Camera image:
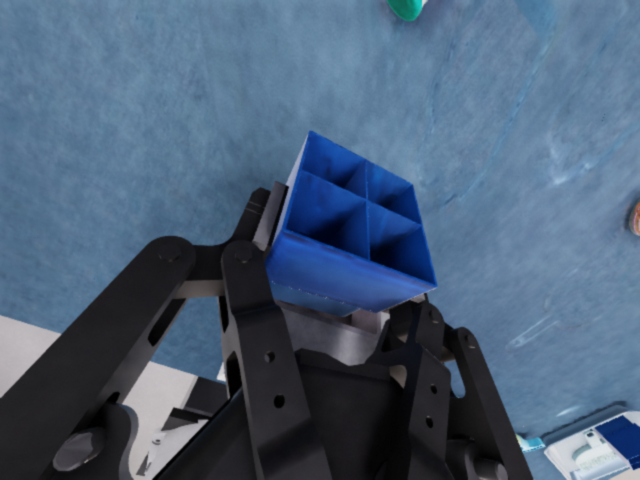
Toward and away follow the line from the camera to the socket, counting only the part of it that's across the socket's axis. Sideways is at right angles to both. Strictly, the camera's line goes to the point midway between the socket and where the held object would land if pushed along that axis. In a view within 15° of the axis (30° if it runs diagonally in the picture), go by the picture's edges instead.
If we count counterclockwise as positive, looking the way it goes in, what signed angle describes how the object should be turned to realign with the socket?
-4°
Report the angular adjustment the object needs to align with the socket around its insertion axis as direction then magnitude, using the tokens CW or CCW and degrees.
CW 4
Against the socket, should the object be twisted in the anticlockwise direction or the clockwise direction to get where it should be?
clockwise
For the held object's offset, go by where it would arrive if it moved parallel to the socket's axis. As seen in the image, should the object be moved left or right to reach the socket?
Right
